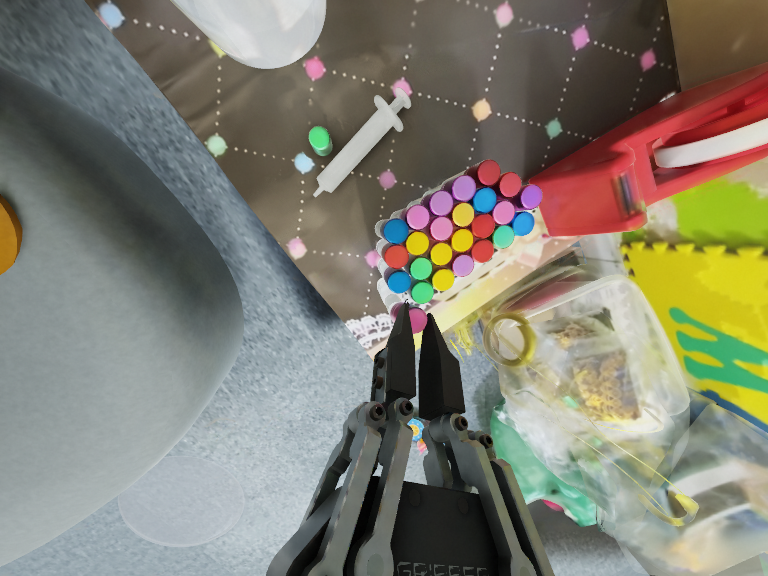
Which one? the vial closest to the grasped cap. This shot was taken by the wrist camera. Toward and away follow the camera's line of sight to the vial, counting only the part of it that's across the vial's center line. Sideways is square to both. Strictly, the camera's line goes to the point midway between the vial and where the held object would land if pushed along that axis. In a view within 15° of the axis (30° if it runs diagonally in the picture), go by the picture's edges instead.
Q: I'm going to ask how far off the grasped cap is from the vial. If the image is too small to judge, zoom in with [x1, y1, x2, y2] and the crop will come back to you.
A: [340, 240, 440, 340]
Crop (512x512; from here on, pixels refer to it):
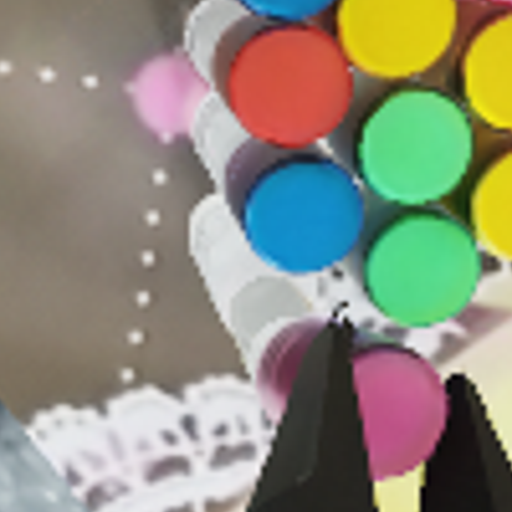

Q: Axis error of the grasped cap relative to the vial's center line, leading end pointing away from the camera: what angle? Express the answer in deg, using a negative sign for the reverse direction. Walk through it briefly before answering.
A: Leading end at (314,374)
20 mm back along its center line: (375,407)
If it were straight, that would be at (345,430)
The difference has a component of 4.2 px nearer to the camera
At about 7.62 px/mm, that's 4.2 / 7.62 = 0.6 mm
Its rear end leans asin(0.6 / 20) = 2° that way, so its leading end points further from the camera
So: 2

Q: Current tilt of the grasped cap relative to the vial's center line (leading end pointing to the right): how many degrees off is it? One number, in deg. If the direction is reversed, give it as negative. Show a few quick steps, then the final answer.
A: Leading end at (314,374)
20 mm back along its center line: (375,407)
If it were straight, that would be at (345,430)
The difference has a component of 36.9 px to the right
At about 8.29 px/mm, that's 36.9 / 8.29 = 4.5 mm
Its rear end leans asin(4.5 / 20) = 13° that way, so its leading end points to the left
So: -13

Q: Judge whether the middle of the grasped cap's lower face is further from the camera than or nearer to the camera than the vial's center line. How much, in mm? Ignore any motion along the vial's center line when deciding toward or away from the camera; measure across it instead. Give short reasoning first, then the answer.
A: Leading end at (314,374), vial at (292,359)
Gap along the axis ≈ 5.2 mm
Pushed straight on, it lands at (307,362)
Its miss has a component of 9.7 px further from the camera
Scale that way ≈ 6.75 px/mm
Offset = 9.7 / 6.75 = 1.4 mm
So: Further, 1.4 mm
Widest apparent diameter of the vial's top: 91 px
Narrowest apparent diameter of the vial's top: 84 px
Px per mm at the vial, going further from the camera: 6.8
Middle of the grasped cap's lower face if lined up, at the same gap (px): (298,372)
